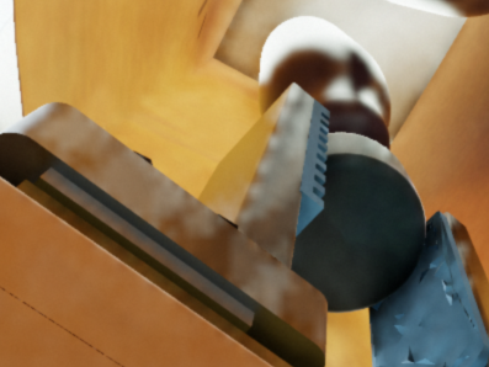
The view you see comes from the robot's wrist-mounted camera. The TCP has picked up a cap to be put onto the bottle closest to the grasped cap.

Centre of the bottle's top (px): (347, 152)
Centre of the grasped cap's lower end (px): (338, 204)
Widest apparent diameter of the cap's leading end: 153 px
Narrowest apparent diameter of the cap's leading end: 141 px
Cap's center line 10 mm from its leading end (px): (341, 225)
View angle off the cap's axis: 24 deg
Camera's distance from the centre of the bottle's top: 16.2 cm
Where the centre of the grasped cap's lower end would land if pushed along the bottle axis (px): (321, 150)

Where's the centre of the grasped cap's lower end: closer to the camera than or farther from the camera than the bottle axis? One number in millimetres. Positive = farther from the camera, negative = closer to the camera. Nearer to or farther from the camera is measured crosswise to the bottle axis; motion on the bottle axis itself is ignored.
-3

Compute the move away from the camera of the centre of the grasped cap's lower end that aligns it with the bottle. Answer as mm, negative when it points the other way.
3
